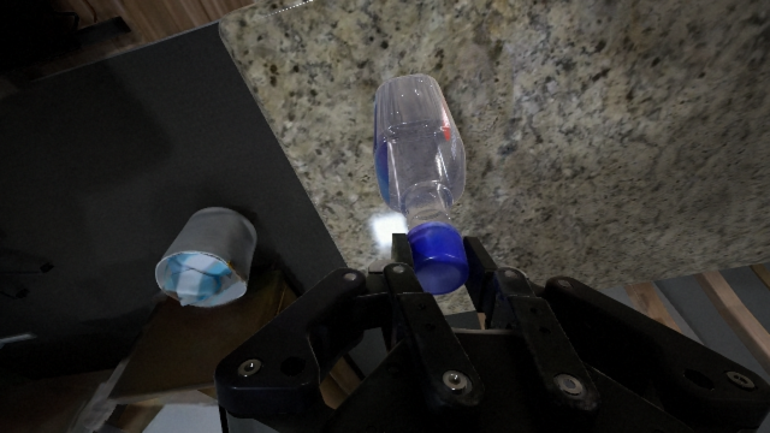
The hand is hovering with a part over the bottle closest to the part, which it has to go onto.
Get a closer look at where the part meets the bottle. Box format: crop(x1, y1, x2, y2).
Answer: crop(360, 150, 490, 280)
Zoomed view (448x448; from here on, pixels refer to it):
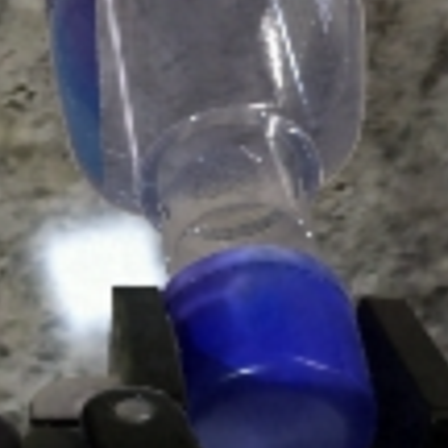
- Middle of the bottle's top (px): (241, 256)
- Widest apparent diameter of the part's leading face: 203 px
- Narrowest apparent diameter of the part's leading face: 143 px
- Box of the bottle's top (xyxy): [165, 197, 317, 310]
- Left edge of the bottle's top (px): (165, 269)
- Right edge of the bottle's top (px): (318, 243)
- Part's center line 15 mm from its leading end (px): (262, 395)
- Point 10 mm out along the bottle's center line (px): (248, 299)
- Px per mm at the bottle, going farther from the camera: 4.5
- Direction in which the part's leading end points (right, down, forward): [0.00, -0.64, 0.77]
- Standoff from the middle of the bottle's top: 17 mm
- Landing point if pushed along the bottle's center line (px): (237, 246)
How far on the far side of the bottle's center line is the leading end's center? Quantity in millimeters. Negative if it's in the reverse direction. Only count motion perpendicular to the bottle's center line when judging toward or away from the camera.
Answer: -2
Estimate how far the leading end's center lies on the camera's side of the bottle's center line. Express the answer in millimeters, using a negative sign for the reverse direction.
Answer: 2
